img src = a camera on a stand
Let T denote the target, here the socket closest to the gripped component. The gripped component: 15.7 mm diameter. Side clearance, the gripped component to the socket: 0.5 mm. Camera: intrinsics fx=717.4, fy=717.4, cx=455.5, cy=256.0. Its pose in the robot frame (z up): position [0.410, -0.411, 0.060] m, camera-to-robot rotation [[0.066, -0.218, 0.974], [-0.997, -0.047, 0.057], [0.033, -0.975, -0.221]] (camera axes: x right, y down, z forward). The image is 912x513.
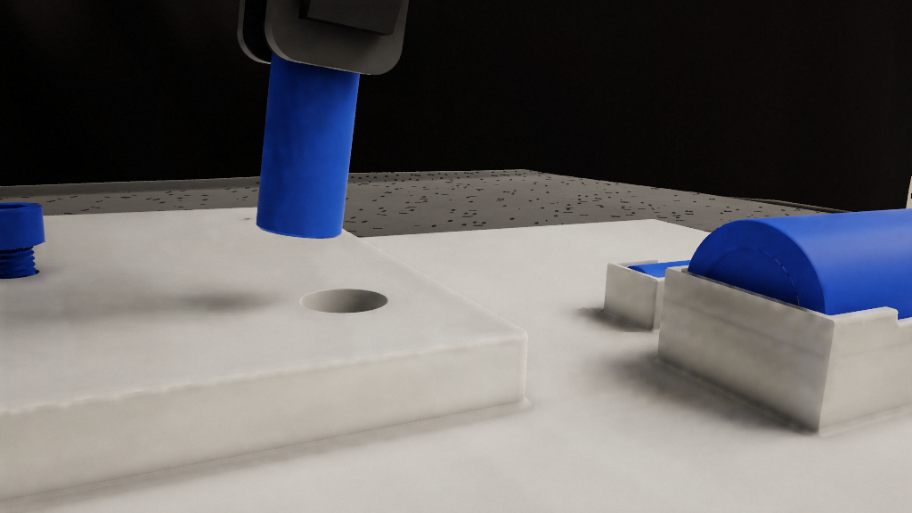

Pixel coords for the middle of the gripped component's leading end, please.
(299, 230)
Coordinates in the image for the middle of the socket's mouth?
(344, 299)
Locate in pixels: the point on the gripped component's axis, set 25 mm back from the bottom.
(313, 95)
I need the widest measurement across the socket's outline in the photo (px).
87 px
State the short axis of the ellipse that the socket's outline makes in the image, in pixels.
24 px
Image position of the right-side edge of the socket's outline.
(387, 298)
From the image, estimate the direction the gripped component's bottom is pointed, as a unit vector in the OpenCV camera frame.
[-0.14, 0.98, 0.17]
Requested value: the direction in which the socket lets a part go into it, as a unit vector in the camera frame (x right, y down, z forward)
[-0.03, 0.97, 0.22]
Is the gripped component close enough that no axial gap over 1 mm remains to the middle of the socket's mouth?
No
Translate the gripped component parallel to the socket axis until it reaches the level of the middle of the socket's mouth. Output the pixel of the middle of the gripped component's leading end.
(300, 304)
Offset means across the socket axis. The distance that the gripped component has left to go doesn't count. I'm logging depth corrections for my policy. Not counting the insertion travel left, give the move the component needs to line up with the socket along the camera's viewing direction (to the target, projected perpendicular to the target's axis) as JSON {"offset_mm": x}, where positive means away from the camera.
{"offset_mm": 2.4}
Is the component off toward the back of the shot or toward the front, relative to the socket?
Toward the front
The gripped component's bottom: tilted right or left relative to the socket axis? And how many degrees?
Left, 7°
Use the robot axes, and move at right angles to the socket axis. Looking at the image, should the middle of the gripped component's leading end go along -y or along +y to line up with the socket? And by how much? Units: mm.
-y, 7.6 mm
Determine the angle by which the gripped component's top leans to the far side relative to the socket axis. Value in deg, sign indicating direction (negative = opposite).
+2
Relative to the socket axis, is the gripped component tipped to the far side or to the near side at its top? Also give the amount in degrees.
Far side, 2°
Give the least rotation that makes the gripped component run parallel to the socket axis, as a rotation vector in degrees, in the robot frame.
[-6, -3, 0]
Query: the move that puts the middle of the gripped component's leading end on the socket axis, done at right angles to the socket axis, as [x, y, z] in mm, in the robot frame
[4.4, -7.6, 0.0]
